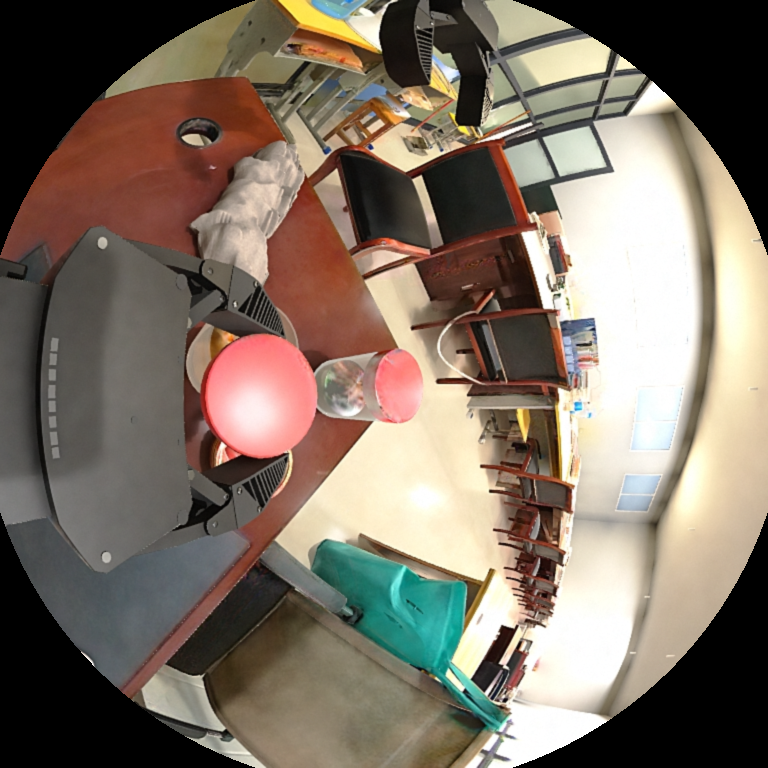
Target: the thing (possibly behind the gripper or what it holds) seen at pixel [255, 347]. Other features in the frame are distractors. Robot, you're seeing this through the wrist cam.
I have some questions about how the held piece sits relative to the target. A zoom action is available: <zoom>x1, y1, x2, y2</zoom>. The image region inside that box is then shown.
<zoom>80, 230, 400, 550</zoom>
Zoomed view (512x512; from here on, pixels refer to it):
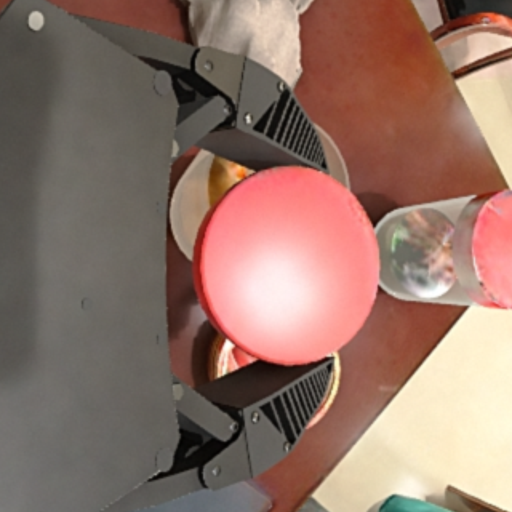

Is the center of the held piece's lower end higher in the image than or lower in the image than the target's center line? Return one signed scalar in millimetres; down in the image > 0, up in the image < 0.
29.4

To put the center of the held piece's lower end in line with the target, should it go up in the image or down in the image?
Up

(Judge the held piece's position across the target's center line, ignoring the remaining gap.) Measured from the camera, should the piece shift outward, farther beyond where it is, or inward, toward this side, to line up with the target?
Outward

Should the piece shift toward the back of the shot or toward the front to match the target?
Toward the back

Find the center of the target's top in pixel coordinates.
(281, 188)

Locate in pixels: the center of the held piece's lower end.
(282, 265)

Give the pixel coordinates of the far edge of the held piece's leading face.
(359, 243)

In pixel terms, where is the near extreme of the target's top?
(204, 203)

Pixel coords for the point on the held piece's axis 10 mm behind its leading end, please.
(291, 265)

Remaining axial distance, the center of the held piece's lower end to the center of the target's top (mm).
4.6 mm

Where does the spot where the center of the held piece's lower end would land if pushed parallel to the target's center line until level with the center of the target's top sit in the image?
(278, 265)

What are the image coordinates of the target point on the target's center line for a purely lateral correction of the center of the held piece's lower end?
(285, 186)
